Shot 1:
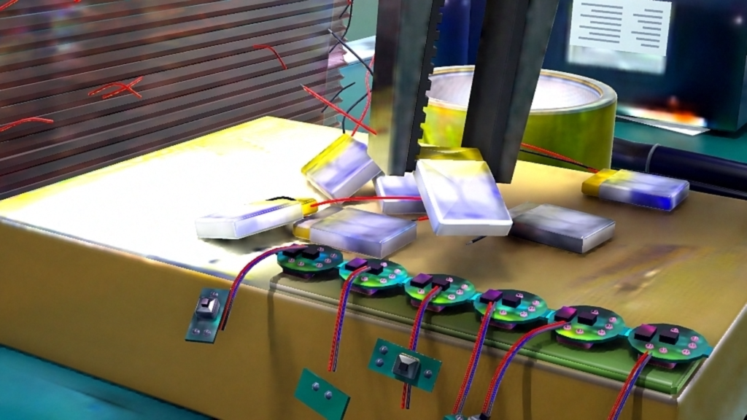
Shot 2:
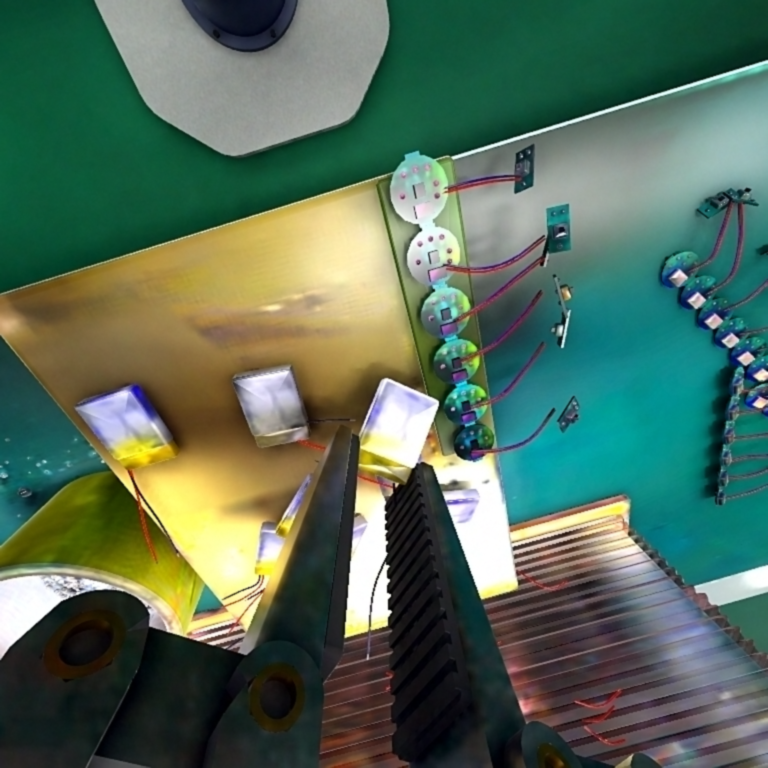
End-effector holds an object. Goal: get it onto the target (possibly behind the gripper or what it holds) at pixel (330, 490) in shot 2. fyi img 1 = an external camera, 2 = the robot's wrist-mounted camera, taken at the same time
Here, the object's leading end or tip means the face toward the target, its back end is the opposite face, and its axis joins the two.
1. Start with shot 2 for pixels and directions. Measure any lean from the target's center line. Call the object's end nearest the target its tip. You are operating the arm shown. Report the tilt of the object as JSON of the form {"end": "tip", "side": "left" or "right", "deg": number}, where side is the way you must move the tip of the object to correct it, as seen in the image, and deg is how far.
{"end": "tip", "side": "right", "deg": 7.2}
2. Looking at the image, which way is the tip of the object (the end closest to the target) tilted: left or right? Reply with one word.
left
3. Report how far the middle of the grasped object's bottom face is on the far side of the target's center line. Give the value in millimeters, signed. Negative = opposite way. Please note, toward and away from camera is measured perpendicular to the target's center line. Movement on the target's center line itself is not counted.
-15.8
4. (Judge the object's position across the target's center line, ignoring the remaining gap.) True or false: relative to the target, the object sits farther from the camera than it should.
False
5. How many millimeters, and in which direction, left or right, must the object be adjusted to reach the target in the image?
22.1 mm, left
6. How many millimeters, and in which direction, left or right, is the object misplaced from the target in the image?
22.1 mm, right
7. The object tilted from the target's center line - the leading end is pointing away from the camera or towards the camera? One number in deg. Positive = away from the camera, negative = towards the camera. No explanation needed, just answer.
26.3
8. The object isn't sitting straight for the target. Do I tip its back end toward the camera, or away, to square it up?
Away
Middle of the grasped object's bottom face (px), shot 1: x=391, y=133
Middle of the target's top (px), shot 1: x=403, y=210
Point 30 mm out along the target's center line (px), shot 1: x=407, y=112
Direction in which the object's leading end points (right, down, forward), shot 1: [-0.24, 0.71, 0.66]
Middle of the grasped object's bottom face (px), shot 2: x=392, y=514
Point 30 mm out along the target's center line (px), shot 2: x=328, y=553
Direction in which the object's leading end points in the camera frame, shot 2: [-0.22, 0.03, 0.98]
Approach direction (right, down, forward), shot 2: [-0.11, -0.42, 0.90]
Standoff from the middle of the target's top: 30.6 mm
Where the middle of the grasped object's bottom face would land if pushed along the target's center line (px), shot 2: x=382, y=456
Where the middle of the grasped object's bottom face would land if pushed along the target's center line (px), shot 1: x=388, y=240
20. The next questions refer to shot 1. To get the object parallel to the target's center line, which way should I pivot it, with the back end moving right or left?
Left
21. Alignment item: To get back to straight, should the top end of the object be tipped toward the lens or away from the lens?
The top end should be tipped 24.0° away from the lens.
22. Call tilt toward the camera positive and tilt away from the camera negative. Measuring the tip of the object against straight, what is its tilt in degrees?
-24.0°
